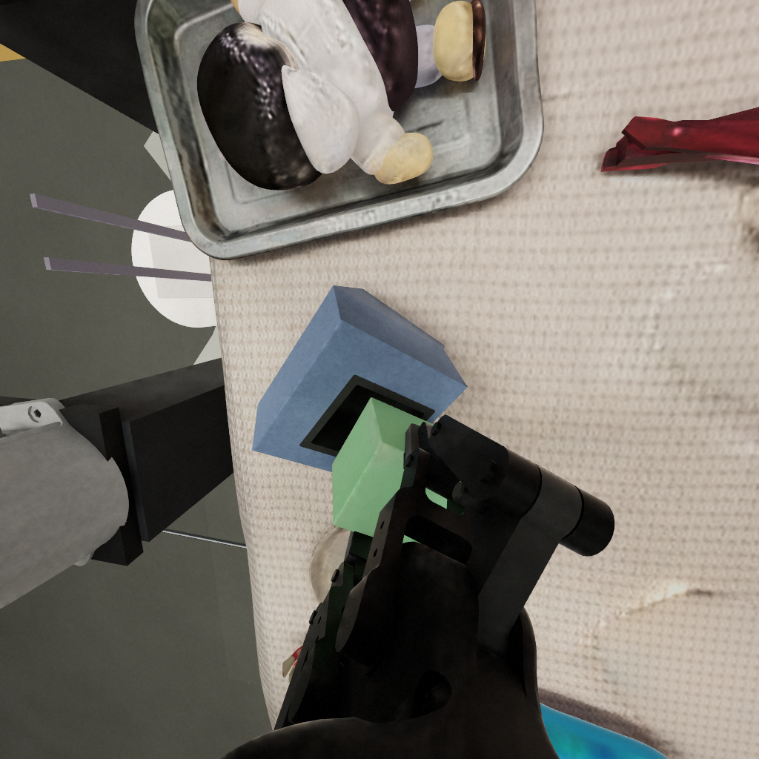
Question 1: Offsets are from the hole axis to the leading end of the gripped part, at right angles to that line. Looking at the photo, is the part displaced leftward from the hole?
No

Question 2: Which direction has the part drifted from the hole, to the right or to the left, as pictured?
It has drifted to the right.

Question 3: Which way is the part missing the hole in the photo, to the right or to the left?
It's missing it to the right.

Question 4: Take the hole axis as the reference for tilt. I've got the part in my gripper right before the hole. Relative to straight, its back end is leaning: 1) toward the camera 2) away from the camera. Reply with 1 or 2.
1

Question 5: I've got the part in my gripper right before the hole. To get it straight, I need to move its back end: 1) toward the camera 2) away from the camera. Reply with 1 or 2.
2

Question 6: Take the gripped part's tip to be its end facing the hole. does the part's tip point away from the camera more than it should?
yes

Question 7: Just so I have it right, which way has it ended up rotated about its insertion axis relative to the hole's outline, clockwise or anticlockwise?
Anticlockwise

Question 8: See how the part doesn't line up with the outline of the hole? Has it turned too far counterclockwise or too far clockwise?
counterclockwise

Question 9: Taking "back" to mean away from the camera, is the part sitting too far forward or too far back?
too far back

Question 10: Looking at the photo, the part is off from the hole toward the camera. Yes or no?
No
